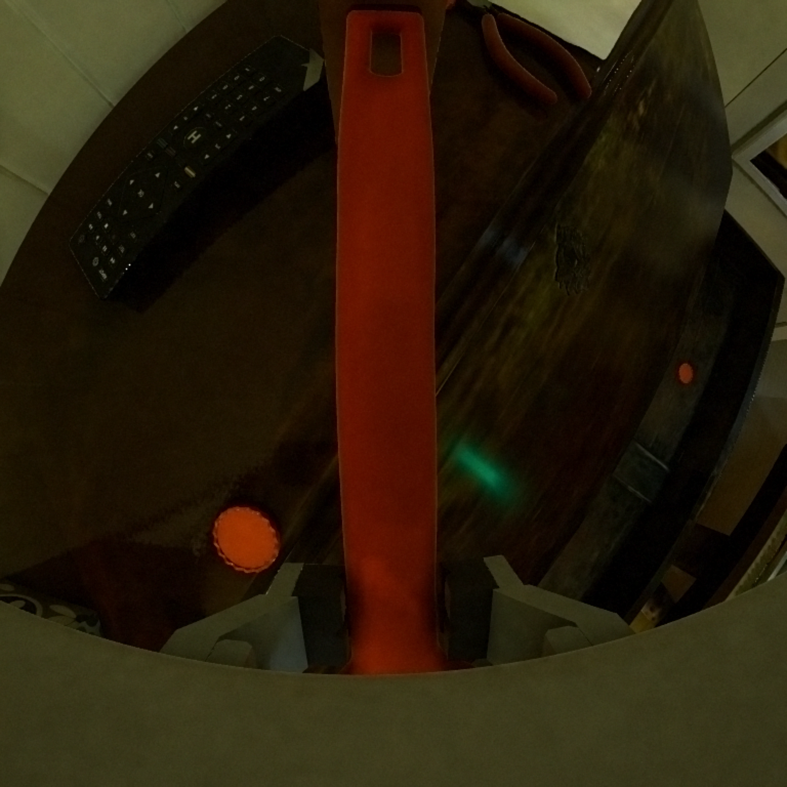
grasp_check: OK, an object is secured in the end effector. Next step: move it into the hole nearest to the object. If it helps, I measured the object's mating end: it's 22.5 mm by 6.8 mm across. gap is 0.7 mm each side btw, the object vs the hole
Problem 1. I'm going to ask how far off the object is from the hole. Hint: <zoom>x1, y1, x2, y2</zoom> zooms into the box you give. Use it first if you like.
<zoom>240, 0, 530, 290</zoom>
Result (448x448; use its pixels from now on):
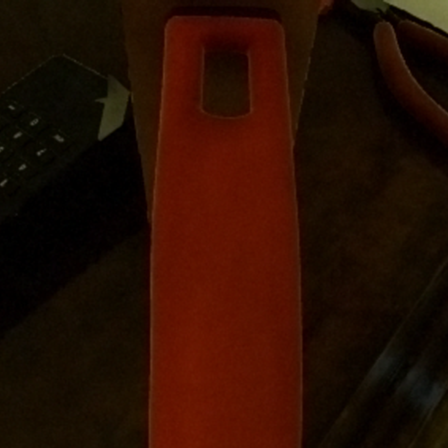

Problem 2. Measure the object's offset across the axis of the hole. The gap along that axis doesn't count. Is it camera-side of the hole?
Yes.

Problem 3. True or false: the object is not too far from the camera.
True

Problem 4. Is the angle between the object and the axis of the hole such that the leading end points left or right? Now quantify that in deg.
0°

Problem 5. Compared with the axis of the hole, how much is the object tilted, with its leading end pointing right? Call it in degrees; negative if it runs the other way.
0
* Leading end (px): (224, 23)
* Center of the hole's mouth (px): (223, 20)
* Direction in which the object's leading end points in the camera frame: [-0.02, -1.00, 0.01]
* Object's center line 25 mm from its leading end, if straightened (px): (226, 98)
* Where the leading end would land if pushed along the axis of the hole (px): (224, 4)
